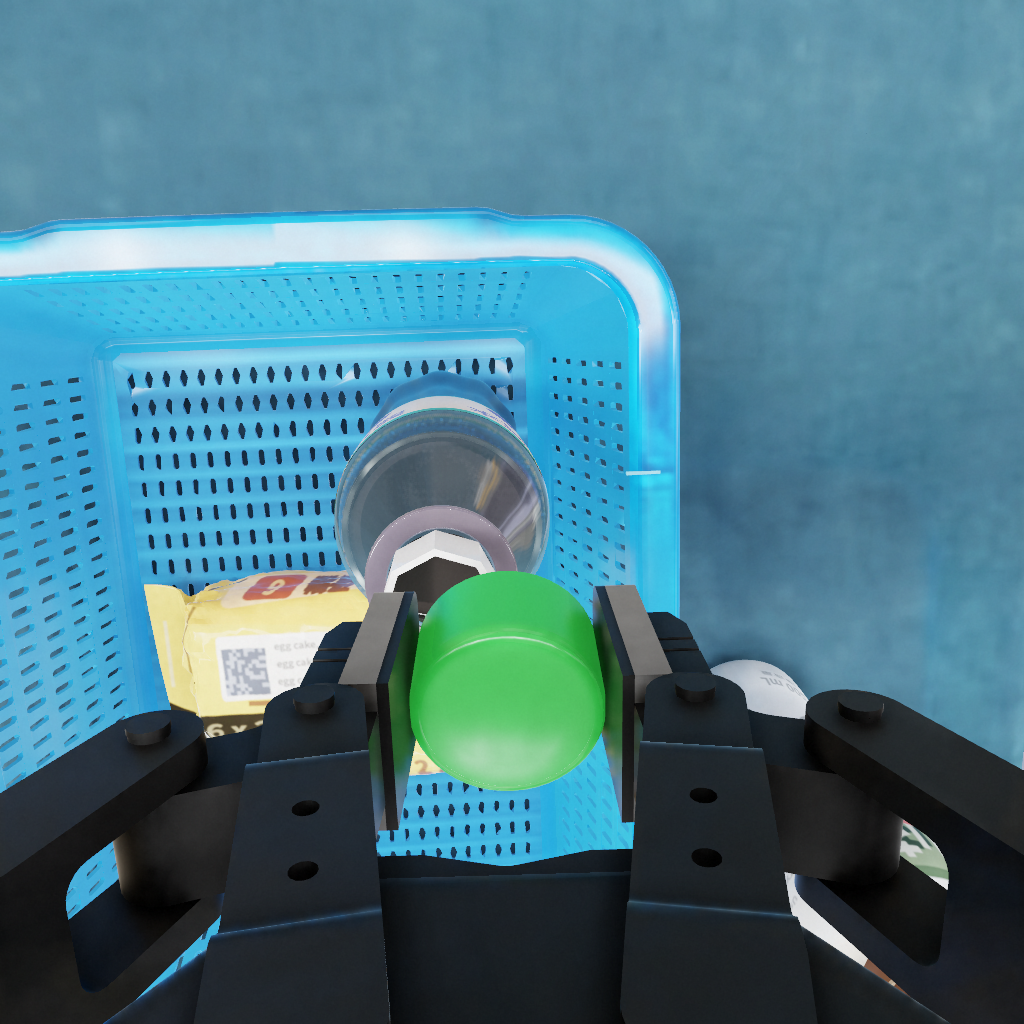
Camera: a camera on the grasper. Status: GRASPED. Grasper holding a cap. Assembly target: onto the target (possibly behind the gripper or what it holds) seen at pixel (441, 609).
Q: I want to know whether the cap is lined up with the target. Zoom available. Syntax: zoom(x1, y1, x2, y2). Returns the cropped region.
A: zoom(290, 480, 660, 850)
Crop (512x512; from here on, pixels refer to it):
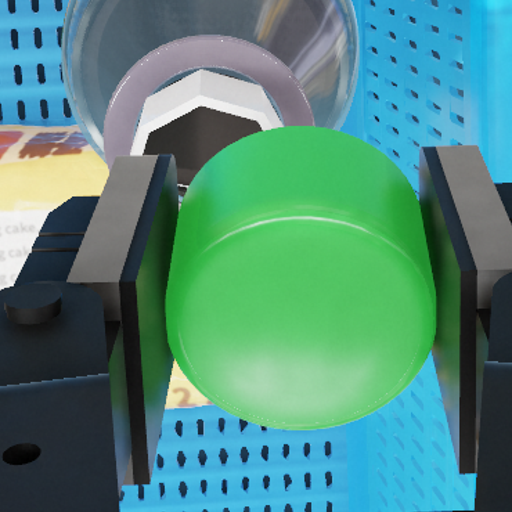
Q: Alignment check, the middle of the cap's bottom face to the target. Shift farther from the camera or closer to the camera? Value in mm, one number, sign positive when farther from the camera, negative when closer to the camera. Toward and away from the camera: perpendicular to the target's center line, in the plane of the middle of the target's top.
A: +2
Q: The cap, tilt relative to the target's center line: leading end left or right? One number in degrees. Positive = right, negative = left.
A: +4
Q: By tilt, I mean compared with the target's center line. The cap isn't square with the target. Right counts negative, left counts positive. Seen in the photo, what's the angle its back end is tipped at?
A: 4°
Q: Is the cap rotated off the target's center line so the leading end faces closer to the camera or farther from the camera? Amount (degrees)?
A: 11 deg closer
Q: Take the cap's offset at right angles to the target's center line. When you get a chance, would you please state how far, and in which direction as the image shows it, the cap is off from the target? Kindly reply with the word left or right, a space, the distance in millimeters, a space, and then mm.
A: right 12 mm
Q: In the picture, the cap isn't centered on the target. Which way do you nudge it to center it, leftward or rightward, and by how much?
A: Leftward, 12 mm
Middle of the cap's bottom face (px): [300, 235]
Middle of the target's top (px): [209, 179]
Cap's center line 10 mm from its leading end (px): [300, 281]
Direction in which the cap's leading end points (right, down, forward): [-0.01, -0.40, 0.92]
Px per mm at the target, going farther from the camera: 6.5
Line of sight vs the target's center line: 19 deg
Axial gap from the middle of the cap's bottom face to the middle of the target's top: 30 mm
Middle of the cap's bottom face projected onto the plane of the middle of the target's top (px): [287, 162]
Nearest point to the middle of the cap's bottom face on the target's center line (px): [208, 255]
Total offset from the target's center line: 12 mm
